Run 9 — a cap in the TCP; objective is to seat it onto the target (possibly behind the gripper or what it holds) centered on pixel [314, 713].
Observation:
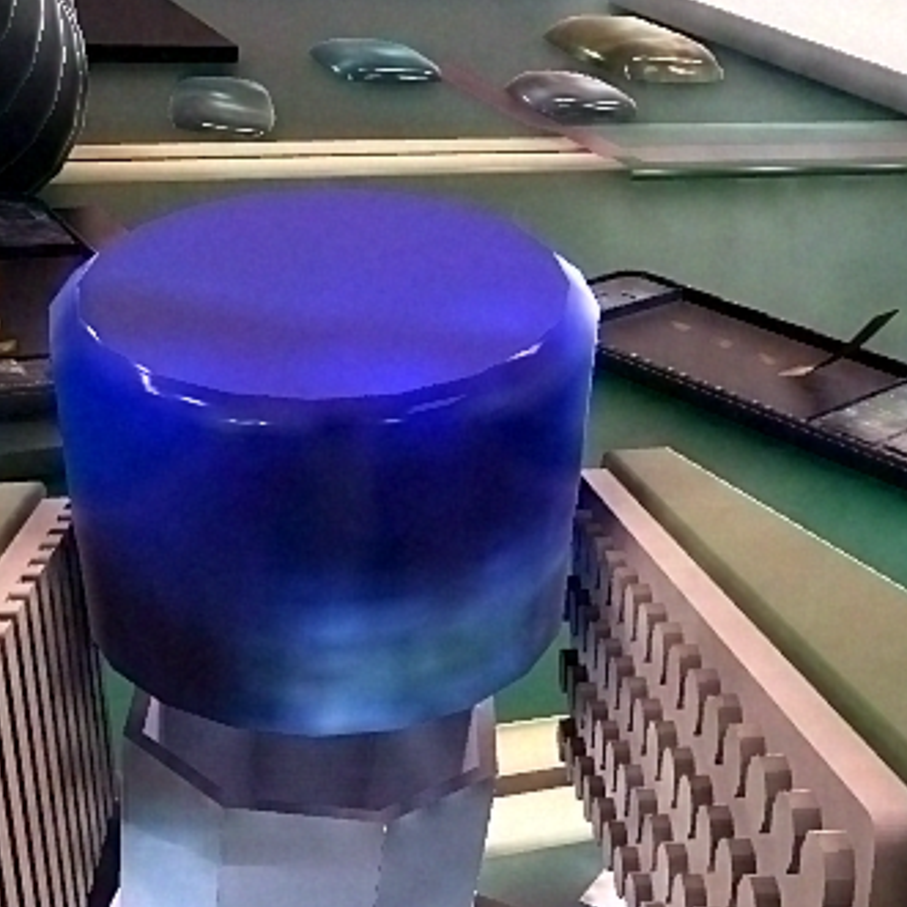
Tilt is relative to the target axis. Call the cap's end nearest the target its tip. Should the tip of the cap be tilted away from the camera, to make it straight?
No

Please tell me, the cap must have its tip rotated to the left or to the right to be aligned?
To the left.

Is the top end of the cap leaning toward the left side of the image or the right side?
Left side

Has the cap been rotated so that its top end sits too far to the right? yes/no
no

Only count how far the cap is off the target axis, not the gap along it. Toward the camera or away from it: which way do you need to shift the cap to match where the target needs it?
Toward
